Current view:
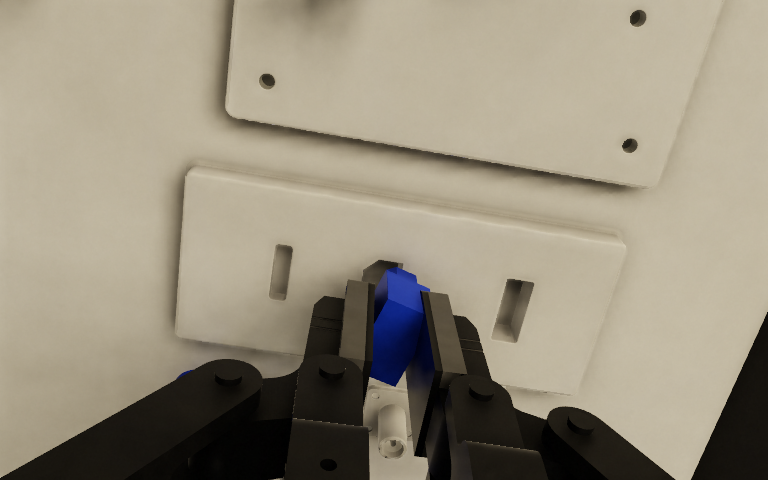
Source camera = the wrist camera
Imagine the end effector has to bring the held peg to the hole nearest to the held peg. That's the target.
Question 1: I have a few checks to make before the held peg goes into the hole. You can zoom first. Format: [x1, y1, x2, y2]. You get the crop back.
[310, 230, 470, 390]
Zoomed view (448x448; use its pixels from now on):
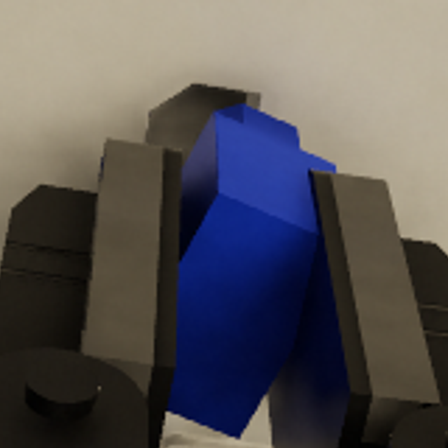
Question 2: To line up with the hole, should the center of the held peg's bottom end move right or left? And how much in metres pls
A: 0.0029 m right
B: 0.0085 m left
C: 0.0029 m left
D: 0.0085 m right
C
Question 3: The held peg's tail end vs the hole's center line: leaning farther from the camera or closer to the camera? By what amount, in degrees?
0.7 degrees closer
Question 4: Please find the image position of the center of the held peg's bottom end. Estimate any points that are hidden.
(221, 181)
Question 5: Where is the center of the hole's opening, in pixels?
(191, 171)
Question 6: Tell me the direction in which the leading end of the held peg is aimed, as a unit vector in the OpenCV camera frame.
[-0.02, -0.39, 0.92]
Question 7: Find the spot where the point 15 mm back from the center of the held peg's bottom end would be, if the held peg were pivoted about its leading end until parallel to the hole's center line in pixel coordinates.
(224, 260)
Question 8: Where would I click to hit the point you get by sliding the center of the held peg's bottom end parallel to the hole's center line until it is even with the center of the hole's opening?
(221, 176)
